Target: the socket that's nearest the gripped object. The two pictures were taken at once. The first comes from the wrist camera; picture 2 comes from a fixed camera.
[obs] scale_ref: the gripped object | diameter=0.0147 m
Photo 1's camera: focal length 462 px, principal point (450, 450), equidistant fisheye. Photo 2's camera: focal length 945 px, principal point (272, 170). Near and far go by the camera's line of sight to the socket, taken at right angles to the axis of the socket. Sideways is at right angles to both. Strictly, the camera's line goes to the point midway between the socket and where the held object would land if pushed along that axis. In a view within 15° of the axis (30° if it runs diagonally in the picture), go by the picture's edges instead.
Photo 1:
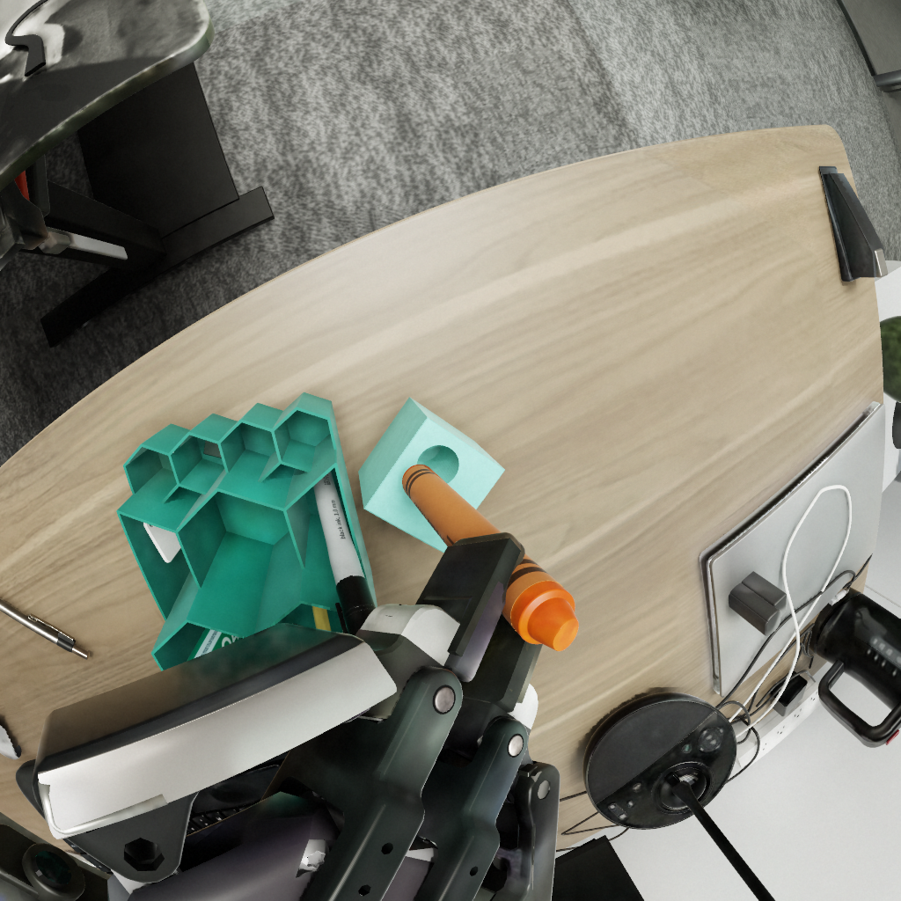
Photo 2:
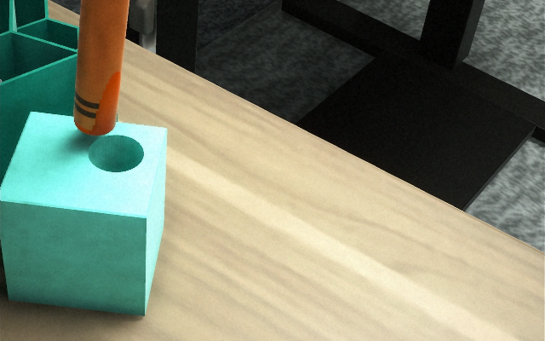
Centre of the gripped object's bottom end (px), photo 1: (418, 480)
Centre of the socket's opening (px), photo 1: (437, 466)
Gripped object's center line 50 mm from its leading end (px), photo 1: (458, 523)
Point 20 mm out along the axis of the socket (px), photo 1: (448, 481)
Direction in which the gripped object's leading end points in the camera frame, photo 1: [-0.32, -0.22, 0.92]
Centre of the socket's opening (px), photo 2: (116, 153)
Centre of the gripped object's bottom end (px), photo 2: (94, 121)
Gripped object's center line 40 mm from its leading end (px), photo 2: (102, 31)
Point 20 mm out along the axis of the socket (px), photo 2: (115, 108)
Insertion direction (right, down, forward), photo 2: [-0.10, 0.72, 0.68]
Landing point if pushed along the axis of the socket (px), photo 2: (95, 138)
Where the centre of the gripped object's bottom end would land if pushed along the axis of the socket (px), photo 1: (415, 474)
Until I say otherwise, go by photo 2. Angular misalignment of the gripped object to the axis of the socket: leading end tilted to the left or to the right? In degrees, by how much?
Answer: Left, 4.9°
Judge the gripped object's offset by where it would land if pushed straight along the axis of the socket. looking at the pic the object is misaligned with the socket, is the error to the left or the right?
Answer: to the left
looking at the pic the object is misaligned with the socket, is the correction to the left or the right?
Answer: to the right
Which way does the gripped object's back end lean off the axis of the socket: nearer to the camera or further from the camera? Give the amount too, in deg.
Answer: Nearer, 3.7°
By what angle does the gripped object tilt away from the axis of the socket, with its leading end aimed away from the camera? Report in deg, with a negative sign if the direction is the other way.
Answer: 3.7
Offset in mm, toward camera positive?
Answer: -8.0 mm
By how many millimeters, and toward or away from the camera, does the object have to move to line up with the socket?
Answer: 8.0 mm toward the camera.
